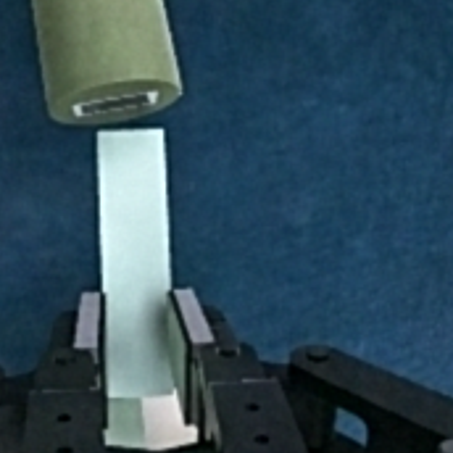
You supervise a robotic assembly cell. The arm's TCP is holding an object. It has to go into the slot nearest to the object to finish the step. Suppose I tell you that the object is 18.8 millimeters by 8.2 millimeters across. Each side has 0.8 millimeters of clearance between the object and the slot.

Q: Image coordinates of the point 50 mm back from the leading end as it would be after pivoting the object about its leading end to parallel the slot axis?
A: (160, 302)

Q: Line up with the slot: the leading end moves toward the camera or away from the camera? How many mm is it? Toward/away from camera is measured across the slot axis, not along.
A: Can't tell exactly from this view: somewhere between 11.0 mm toward and 1.0 mm away. I'd look again from closer, or from another side.

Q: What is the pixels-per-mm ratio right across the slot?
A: 3.4

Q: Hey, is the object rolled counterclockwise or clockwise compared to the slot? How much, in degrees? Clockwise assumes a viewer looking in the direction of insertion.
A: clockwise, 2 deg

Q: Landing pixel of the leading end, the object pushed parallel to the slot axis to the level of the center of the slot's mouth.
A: (124, 106)

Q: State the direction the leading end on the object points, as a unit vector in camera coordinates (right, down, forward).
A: [-0.04, -0.99, 0.14]

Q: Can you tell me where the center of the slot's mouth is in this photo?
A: (115, 104)

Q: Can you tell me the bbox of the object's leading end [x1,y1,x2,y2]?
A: [97, 129, 162, 137]

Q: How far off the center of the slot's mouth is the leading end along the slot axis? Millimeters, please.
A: 8.6 mm

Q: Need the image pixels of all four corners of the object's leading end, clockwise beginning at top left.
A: (97, 131), (162, 129), (160, 136), (98, 137)

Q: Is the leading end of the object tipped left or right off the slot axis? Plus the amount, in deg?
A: right, 8 deg

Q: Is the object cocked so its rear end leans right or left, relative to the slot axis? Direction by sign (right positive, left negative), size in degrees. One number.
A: -8

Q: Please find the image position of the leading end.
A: (129, 133)
